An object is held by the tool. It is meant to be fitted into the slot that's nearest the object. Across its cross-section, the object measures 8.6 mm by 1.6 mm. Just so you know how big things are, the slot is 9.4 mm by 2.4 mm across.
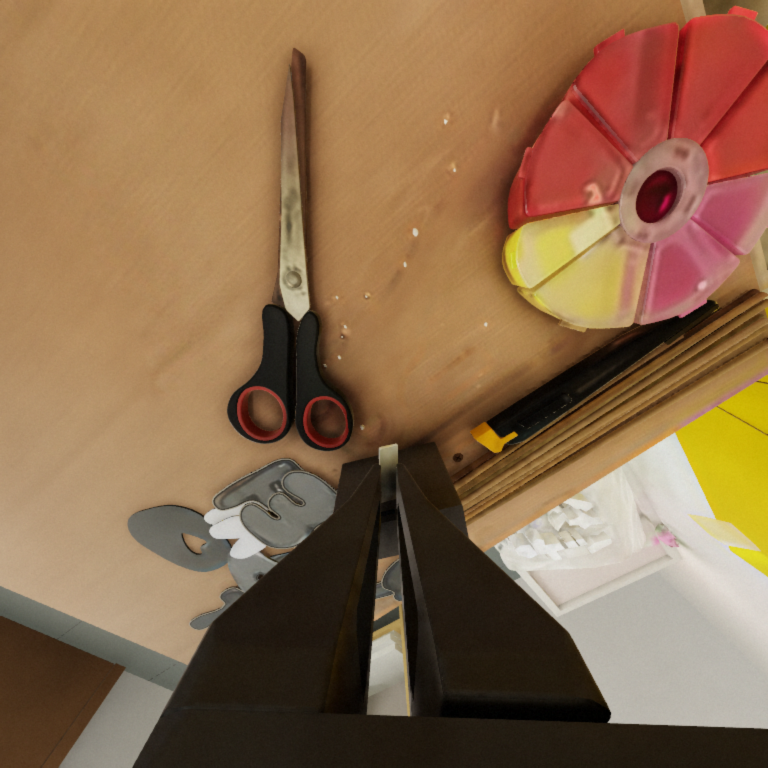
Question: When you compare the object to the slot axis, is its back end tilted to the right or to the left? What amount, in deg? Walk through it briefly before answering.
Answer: Leading end at (388, 499)
20 mm back along its center line: (388, 464)
If it were straight, that would be at (377, 465)
The difference has a component of 10.1 px to the right
At about 2.3 px/mm, that's 10.1 / 2.3 = 4.4 mm
Its back end leans asin(4.4 / 20) = 13° that way, so its leading end points to the left
=> 13° right
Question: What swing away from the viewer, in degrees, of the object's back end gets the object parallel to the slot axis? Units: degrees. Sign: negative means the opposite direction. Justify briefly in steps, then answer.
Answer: Leading end at (388, 499)
20 mm back along its center line: (388, 464)
If it were straight, that would be at (377, 465)
The difference has a component of 2.1 px toward the viewer
At about 1.46 px/mm, that's 2.1 / 1.46 = 1.4 mm
Its back end leans asin(1.4 / 20) = 4° that way, so its leading end points away from the viewer
=> 4
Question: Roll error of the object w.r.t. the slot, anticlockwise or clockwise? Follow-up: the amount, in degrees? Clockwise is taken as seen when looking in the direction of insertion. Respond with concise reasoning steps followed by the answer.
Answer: Across its leading end, its midline runs from (380, 502) to (397, 497)
Matched to the slot, that would run from (379, 500) to (398, 499)
So it's rolled about 13° anticlockwise
=> 13° anticlockwise
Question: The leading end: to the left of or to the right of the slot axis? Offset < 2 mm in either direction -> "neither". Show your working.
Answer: Leading end at (388, 499), slot at (384, 513)
Gap along the axis ≈ 2.6 mm
Pushed straight in, it lands at (390, 503)
Its miss has a component of 8.0 px to the right
Scale that way ≈ 2.2 px/mm
Offset = 8.0 / 2.2 = 3.6 mm
=> right
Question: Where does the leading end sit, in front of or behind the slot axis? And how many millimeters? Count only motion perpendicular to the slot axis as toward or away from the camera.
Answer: 3.8 mm behind
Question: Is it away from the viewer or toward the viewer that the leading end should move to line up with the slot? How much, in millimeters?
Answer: 3.8 mm toward
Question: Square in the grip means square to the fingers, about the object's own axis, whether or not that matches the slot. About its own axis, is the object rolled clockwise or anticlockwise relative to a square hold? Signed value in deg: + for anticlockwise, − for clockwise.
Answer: 17
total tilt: 13°
